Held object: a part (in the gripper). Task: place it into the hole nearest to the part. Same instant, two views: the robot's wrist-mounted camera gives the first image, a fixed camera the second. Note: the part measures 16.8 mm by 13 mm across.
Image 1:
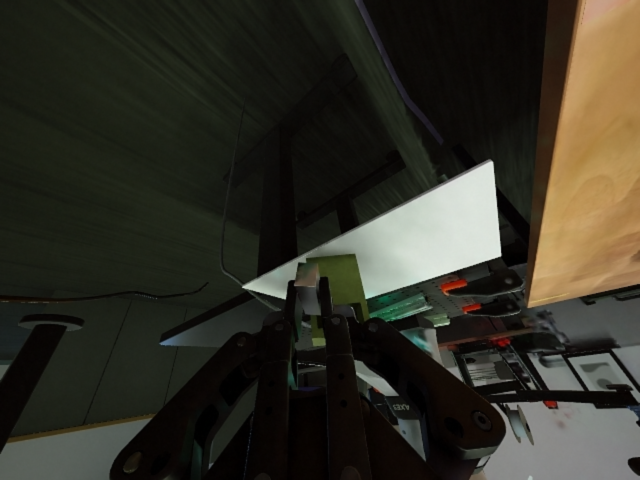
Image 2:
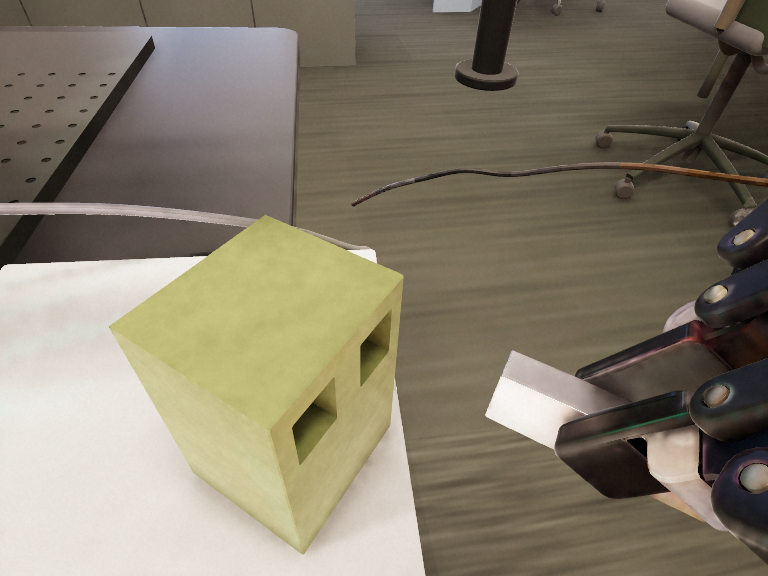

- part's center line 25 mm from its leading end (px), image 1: x=311, y=294
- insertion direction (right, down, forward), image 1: [0.00, 0.56, 0.83]
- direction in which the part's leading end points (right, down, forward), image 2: [-0.88, -0.38, 0.30]
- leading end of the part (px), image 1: x=314, y=304
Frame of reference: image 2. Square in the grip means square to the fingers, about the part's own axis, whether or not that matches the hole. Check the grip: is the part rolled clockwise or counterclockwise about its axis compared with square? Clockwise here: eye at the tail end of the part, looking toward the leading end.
clockwise
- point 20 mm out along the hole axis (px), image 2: x=435, y=379
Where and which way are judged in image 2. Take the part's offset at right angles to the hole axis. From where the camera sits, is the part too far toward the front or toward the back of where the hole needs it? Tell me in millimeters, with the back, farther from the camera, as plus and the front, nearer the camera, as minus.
+7 mm
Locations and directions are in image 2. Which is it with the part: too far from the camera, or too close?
Too far from the camera, 7 mm.
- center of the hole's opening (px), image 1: x=325, y=316
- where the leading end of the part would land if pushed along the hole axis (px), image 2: x=392, y=331
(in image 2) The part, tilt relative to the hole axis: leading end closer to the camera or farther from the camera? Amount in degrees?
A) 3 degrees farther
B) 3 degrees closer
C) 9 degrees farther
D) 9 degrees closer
B
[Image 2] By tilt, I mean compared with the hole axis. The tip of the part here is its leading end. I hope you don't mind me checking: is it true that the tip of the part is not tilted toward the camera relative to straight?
No
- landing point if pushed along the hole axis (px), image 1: x=315, y=315
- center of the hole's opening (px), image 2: x=375, y=348
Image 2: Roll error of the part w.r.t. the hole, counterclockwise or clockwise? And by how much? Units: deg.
11 degrees clockwise
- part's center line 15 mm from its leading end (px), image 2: x=549, y=406
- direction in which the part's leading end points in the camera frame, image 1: [0.06, 0.58, 0.81]
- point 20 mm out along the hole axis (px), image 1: x=325, y=310
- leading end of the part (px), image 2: x=497, y=382
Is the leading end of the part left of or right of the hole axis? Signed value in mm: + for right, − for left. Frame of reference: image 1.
-10
